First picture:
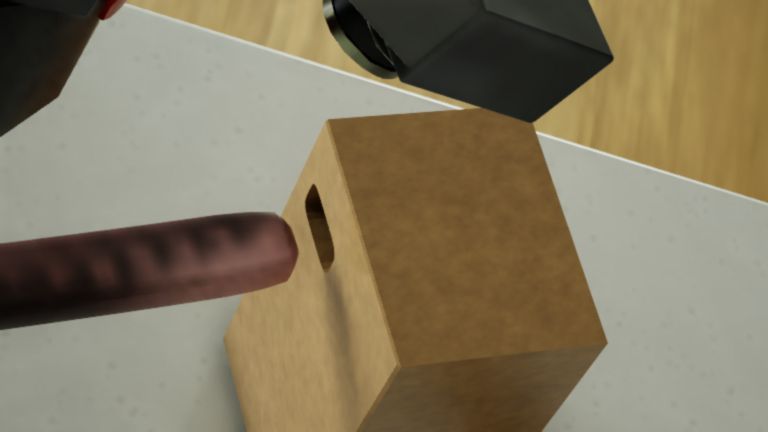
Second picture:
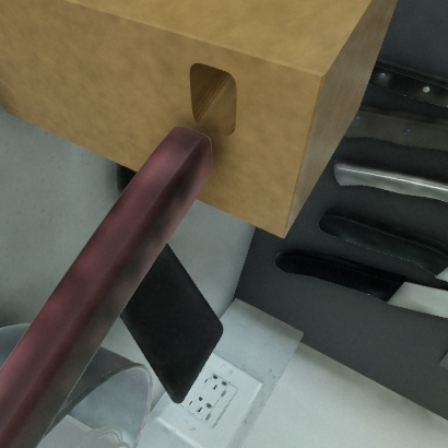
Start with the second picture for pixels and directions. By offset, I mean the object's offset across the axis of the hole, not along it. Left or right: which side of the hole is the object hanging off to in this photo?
right

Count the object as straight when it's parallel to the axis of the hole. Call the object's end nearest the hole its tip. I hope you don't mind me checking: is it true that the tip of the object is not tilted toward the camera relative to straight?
No

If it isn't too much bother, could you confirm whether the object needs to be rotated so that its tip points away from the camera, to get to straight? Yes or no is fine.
Yes

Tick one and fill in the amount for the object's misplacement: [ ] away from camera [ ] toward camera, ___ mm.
Away from camera, 3 mm

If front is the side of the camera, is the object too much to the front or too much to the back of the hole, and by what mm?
Too much to the back, 3 mm.
